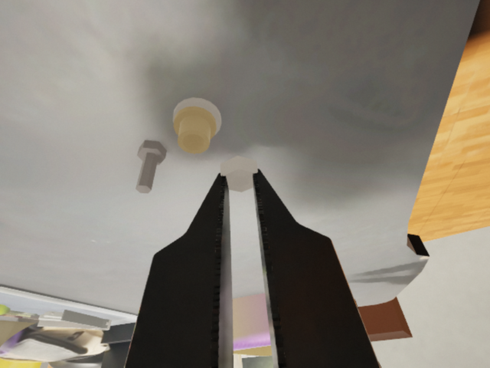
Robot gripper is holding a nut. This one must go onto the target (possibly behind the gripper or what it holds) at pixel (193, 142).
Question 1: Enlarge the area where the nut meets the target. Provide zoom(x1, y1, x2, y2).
zoom(150, 70, 350, 270)
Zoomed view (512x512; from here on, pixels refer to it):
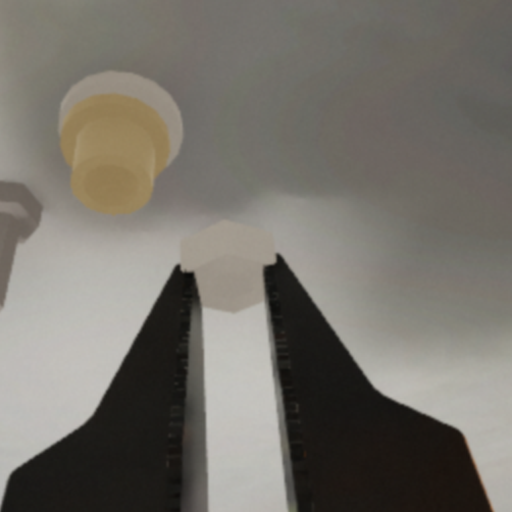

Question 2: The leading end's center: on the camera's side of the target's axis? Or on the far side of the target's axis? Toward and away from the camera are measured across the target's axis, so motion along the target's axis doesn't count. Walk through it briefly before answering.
Leading end at (228, 252), target at (112, 186)
Gap along the axis ≈ 6.2 mm
Pushed straight on, it lands at (226, 217)
Its miss has a component of 27.0 px away from the camera
Scale that way ≈ 5.69 px/mm
Offset = 27.0 / 5.69 = 4.7 mm
Final answer: far side

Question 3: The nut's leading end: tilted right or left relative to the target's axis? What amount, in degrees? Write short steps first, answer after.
Leading end at (228, 252)
10 mm back along its center line: (233, 321)
If it were straight, that would be at (232, 318)
The difference has a component of 1.8 px right
At about 8.59 px/mm, that's 1.8 / 8.59 = 0.2 mm
Its rear end leans asin(0.2 / 10) = 1° that way, so its leading end points left
Final answer: left, 1°

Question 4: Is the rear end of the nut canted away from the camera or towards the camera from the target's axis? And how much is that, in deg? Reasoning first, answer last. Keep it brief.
If it were straight, the nut would be seen about 49° from end-on
It's seen about 53° from end-on
Its rear end leans 53 - 49 = 4° away from the camera, so its leading end points towards the camera
Final answer: away, 4°
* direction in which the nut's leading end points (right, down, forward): [-0.07, -0.84, 0.54]
